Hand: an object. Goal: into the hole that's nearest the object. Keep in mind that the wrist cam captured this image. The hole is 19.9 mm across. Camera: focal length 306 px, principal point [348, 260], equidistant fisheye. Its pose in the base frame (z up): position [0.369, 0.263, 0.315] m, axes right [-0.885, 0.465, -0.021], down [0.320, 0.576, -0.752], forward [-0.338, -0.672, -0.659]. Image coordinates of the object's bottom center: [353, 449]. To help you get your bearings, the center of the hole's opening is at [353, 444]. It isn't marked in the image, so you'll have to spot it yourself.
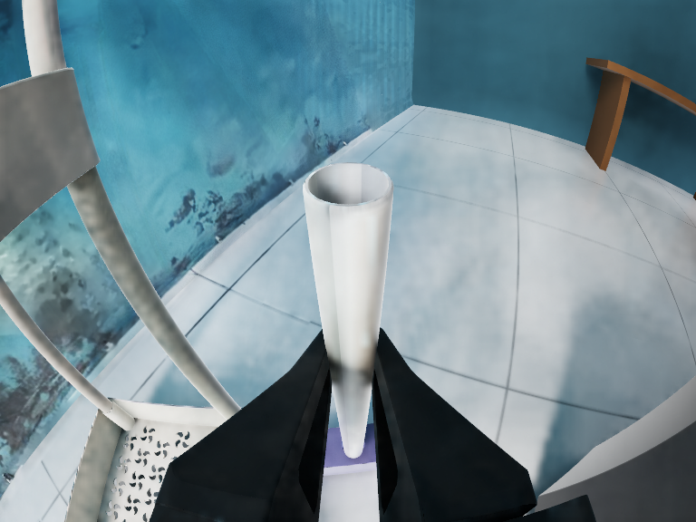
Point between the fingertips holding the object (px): [352, 340]
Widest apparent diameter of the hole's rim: 23 px
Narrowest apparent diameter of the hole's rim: 21 px
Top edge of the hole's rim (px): [353, 433]
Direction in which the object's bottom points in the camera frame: [0.02, 0.70, 0.71]

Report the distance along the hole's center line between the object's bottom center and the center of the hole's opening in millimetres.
Hard to tell from nearly end-on: about 0 to 19 mm. A look from the side would settle it.
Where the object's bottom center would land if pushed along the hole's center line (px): [353, 449]

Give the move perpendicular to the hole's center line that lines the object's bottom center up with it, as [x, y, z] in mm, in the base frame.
[-2.3, -4.9, 0.0]

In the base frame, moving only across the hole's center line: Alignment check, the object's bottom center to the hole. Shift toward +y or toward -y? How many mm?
-y, 5 mm

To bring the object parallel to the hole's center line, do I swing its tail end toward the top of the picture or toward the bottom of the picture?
Up

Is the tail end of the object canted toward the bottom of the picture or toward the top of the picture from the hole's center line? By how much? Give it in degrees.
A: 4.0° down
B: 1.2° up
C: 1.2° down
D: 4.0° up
A

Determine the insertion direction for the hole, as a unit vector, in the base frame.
[0.00, 0.00, -1.00]

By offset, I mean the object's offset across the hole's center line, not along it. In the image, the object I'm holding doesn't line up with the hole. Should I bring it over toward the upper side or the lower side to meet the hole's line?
upper

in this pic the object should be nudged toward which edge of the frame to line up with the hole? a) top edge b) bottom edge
a

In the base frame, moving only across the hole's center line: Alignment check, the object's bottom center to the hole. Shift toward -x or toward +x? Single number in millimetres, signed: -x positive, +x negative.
2

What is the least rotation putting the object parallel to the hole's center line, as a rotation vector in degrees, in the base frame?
[4, -2, 0]
